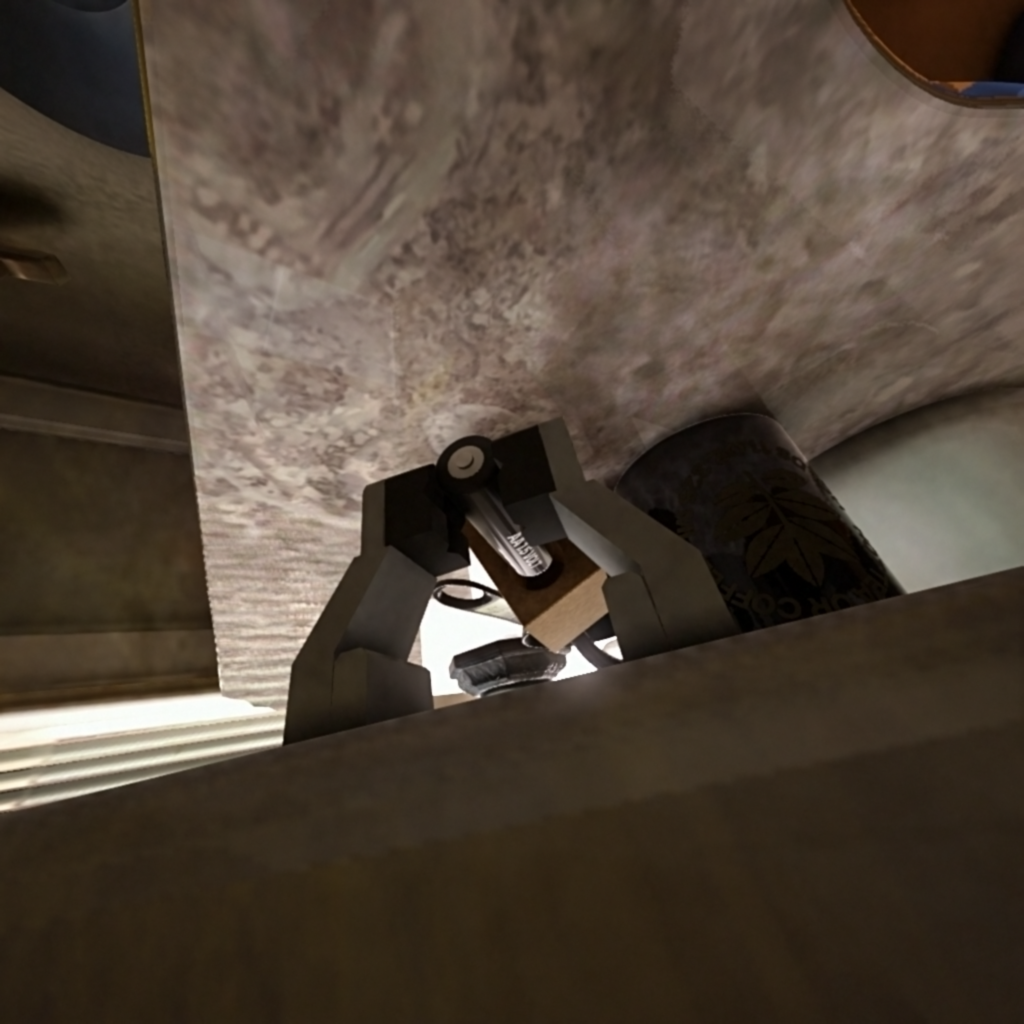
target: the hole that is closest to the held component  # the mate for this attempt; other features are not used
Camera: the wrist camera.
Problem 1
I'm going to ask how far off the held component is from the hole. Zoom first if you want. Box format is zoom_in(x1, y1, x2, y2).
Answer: zoom_in(450, 440, 630, 620)
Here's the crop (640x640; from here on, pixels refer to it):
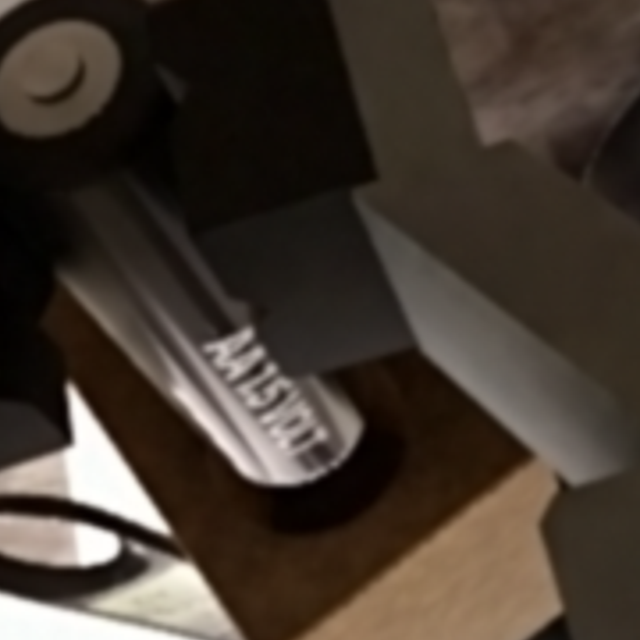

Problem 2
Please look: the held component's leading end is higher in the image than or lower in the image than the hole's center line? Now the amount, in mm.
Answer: Higher, 2 mm

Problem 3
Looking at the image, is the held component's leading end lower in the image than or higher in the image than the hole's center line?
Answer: Higher

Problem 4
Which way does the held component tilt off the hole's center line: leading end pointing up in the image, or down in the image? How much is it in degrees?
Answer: Up, 0.2 degrees

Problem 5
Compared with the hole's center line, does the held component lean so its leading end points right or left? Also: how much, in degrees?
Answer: Right, 0.6 degrees

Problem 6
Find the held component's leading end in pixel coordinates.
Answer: (288, 406)

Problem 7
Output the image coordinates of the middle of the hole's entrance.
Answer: (304, 434)

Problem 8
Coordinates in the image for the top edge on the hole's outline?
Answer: (301, 340)

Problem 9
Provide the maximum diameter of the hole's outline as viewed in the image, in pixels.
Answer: 207 px

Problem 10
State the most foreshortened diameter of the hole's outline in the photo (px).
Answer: 188 px

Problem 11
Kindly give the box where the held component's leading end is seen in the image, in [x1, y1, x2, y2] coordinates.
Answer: [209, 330, 371, 487]

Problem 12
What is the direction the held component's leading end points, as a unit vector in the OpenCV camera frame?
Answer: [0.30, 0.46, 0.84]

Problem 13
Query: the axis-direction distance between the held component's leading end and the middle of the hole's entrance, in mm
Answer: 2 mm

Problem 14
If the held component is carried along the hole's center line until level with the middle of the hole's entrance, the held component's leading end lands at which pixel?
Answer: (295, 416)
